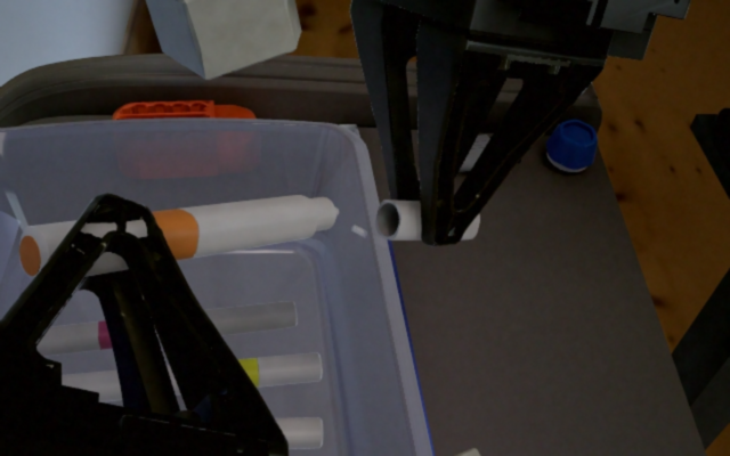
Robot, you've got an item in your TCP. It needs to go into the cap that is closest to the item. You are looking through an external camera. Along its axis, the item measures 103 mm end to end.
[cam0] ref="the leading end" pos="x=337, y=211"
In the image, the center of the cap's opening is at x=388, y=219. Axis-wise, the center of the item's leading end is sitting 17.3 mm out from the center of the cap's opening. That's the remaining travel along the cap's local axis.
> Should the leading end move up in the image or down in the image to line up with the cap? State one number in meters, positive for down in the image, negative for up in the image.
+0.0023
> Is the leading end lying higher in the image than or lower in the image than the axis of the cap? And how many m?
0.0023 m higher
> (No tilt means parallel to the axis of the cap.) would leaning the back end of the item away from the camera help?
yes
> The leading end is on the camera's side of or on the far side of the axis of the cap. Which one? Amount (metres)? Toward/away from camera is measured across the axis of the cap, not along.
0.0045 m to the far side
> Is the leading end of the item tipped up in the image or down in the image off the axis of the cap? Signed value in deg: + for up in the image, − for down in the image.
+7
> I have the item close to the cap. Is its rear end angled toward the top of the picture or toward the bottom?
Bottom
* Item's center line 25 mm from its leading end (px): x=280, y=219
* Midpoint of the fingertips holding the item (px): x=110, y=221
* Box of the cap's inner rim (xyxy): [377, 203, 399, 236]
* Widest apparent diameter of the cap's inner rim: 33 px
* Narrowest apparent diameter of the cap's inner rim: 21 px
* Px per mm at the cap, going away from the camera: 1.9
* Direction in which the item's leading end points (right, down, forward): [0.65, -0.11, 0.75]
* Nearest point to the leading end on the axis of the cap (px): x=345, y=218
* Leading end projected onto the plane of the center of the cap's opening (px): x=379, y=212
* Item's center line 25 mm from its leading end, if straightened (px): x=269, y=209
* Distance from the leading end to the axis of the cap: 0.0050 m
